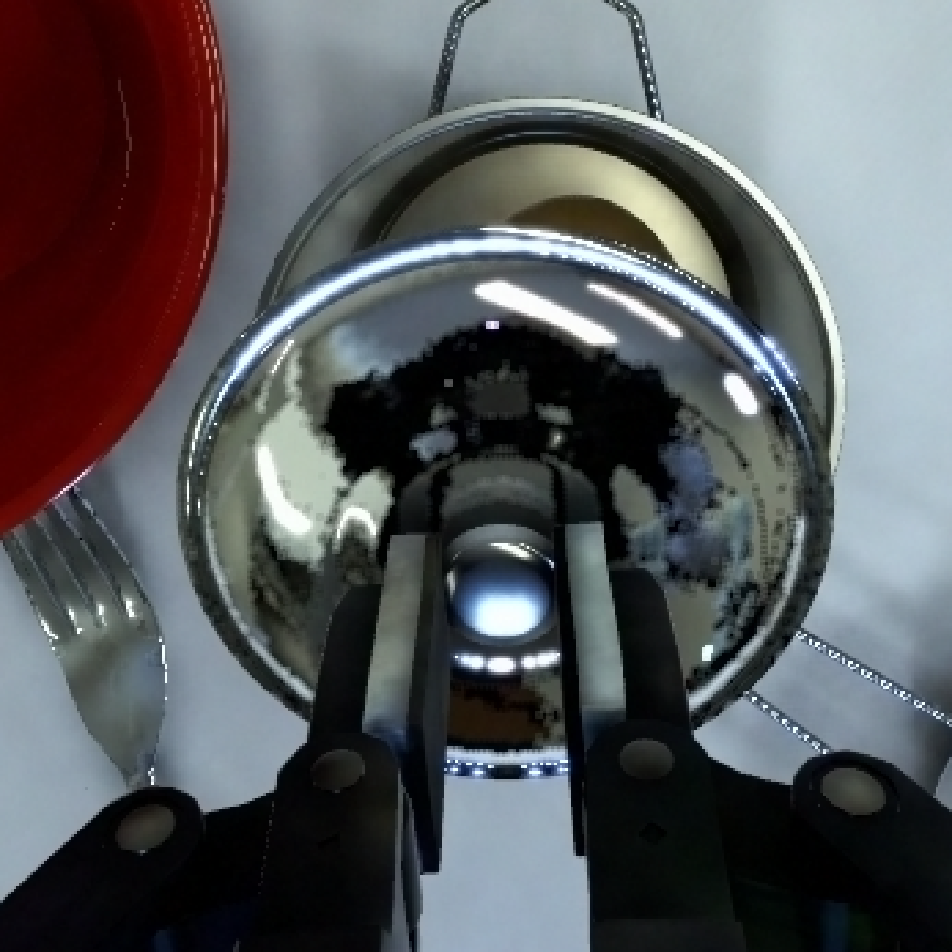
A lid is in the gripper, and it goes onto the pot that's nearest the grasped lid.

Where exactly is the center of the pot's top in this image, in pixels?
(538, 397)
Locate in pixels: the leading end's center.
(501, 528)
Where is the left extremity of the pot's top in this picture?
(243, 391)
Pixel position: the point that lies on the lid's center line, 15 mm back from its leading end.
(501, 595)
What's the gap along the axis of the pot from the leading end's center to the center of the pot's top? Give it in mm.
Unclear from nearly end-on: probably 12 to 32 mm. A look from the side would settle it.
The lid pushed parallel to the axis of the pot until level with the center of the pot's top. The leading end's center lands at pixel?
(507, 490)
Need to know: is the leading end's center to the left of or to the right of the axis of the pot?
left
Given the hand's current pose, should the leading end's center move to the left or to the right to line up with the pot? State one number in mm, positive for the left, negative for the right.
-4.8
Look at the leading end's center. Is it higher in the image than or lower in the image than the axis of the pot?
lower
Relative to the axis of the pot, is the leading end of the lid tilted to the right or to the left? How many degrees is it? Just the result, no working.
left, 3°
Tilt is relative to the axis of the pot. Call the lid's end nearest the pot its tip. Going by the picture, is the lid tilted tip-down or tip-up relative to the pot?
tip-up
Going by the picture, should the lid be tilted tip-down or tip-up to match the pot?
tip-down
